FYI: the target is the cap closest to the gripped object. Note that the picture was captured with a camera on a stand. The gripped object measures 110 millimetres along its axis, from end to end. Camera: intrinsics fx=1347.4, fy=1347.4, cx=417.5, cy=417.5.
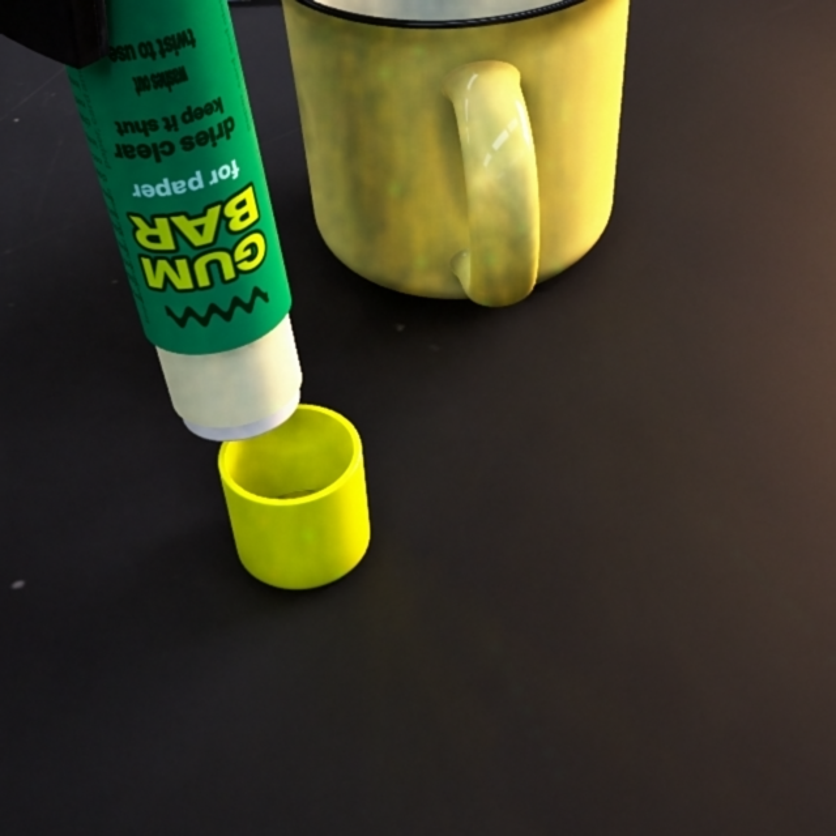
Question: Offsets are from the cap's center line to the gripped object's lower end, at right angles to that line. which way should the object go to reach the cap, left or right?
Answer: right

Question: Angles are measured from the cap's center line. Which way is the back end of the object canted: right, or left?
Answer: It's canted left.

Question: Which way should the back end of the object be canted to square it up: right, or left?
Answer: It should be canted right.

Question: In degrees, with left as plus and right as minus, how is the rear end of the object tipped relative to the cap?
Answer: +3.2°

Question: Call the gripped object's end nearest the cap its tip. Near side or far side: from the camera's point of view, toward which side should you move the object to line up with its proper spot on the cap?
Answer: Near side

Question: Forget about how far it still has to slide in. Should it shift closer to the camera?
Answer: Yes

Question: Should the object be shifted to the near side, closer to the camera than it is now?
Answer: Yes

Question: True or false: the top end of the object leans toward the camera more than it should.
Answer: False

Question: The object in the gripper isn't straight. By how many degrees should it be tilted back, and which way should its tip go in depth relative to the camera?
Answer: 6.5°, tip away from the camera

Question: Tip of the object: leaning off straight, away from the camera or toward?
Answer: Toward
